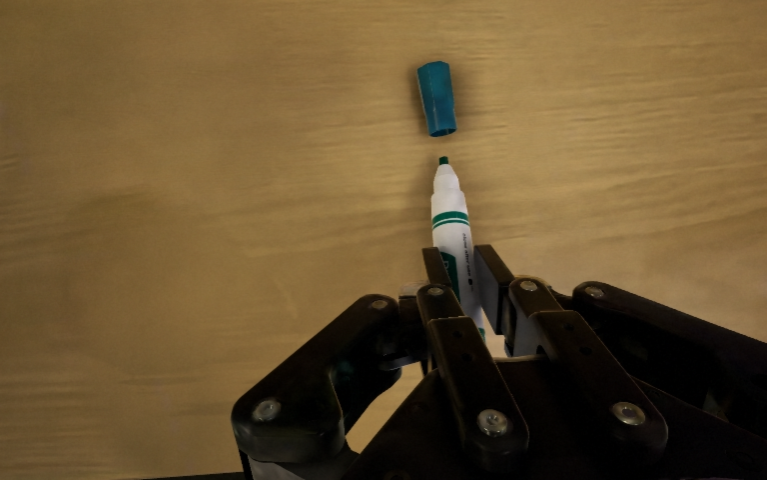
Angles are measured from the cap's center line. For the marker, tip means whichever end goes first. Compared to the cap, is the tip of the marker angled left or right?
Right.
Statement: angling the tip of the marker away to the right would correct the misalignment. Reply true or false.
false
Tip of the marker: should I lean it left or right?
Left.
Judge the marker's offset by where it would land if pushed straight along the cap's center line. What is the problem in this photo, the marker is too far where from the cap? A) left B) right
A
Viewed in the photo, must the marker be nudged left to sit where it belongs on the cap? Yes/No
No
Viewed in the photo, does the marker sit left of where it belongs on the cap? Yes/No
Yes
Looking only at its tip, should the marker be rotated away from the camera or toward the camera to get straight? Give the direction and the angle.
Toward the camera, 26°
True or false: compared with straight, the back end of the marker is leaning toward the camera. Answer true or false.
true
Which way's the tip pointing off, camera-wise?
Away from the camera.
